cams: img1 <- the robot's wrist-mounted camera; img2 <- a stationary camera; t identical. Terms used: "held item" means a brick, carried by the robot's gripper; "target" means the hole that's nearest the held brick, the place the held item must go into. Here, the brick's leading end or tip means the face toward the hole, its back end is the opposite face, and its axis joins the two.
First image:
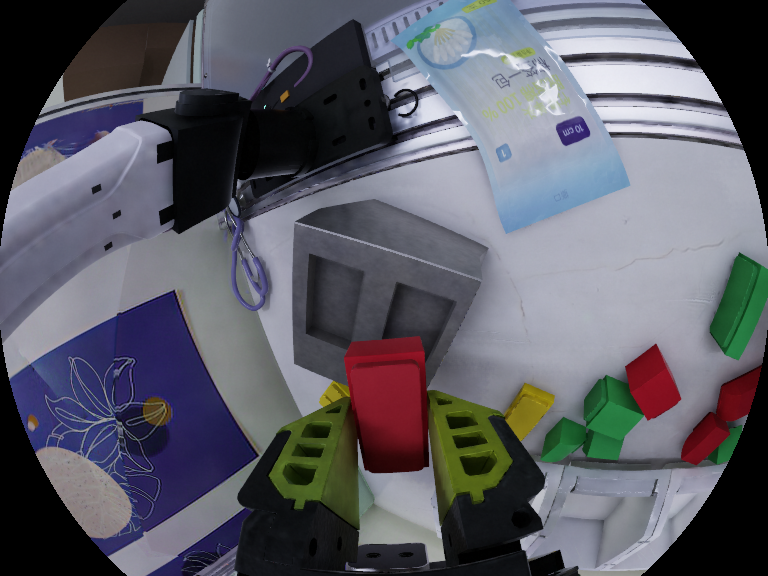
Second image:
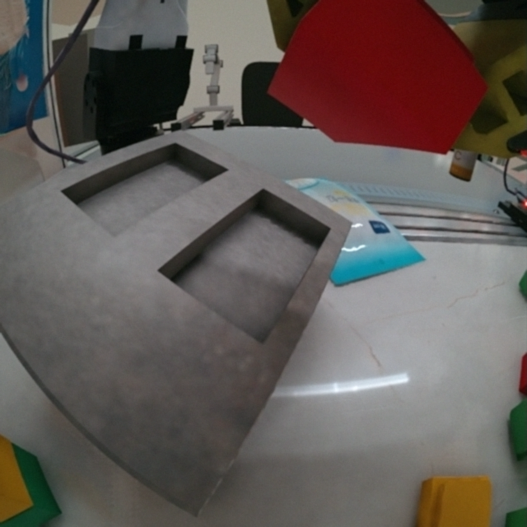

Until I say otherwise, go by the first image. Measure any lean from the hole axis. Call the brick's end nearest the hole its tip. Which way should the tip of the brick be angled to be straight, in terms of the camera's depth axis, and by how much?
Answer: Toward the camera, 25°
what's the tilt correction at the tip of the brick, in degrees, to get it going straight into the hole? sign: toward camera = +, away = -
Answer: +25°
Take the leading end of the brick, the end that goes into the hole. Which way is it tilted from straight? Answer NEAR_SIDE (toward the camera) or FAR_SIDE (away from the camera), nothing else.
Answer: FAR_SIDE
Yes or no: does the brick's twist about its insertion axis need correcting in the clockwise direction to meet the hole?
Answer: Yes
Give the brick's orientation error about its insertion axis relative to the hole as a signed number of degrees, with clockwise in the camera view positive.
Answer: -21°
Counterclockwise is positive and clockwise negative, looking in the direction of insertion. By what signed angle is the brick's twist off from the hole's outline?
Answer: +21°
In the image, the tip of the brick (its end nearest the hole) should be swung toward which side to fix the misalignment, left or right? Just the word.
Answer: right
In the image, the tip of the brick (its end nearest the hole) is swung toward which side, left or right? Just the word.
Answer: left
